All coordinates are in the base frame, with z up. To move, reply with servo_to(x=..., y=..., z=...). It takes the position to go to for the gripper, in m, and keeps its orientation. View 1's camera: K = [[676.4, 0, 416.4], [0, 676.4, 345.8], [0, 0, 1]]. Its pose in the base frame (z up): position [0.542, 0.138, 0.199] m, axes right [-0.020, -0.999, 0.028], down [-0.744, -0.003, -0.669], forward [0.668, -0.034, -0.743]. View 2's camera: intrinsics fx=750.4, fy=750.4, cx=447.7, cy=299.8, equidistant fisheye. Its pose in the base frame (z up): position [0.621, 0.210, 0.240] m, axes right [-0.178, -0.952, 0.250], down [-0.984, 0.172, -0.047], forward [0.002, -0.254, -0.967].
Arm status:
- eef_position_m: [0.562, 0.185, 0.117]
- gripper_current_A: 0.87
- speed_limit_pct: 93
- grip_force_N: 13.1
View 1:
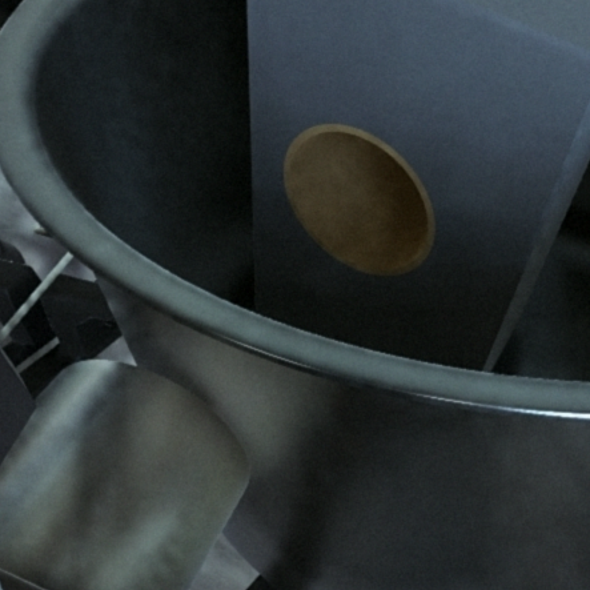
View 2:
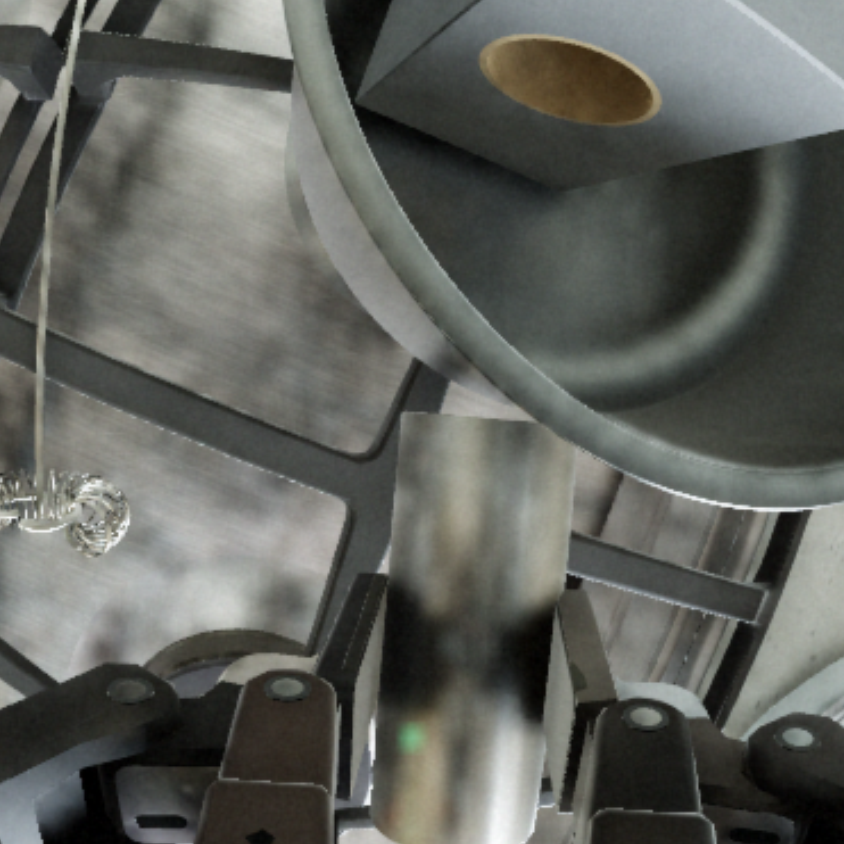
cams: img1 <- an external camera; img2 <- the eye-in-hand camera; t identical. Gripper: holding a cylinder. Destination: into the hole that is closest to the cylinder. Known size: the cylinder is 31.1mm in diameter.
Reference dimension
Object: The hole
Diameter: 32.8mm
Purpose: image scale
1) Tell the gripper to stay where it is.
servo_to(x=0.562, y=0.185, z=0.117)
